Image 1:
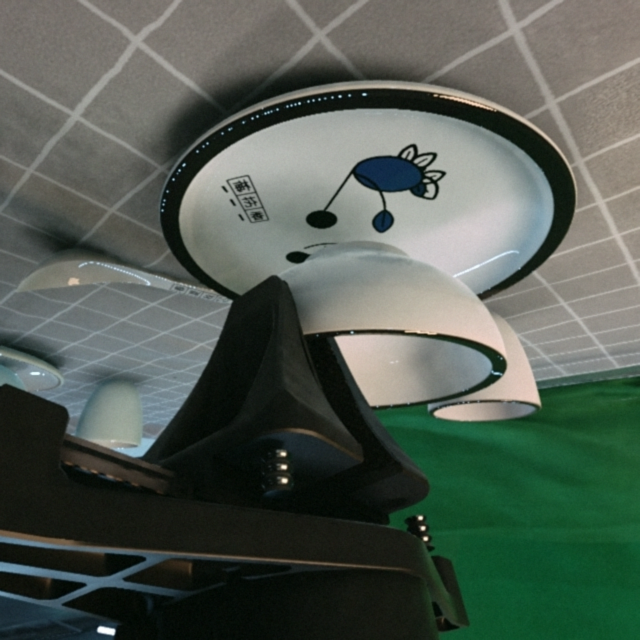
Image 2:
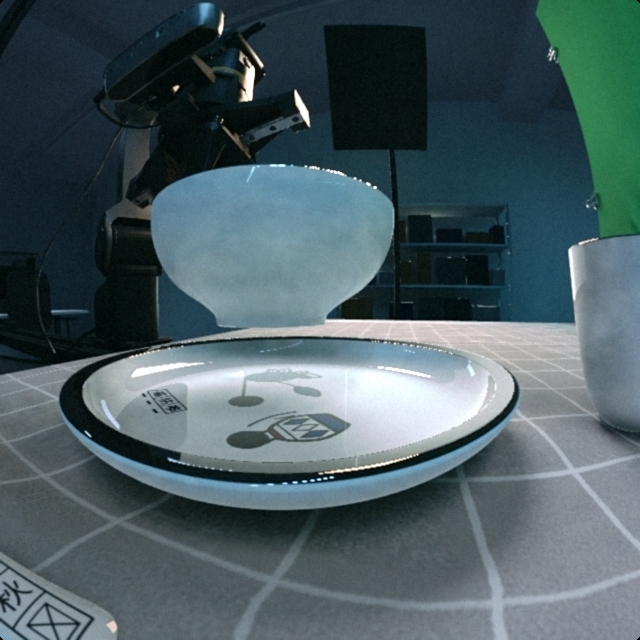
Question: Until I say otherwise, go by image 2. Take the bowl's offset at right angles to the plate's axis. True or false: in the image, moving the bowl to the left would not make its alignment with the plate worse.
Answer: False

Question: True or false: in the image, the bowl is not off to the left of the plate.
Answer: False

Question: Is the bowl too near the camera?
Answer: No
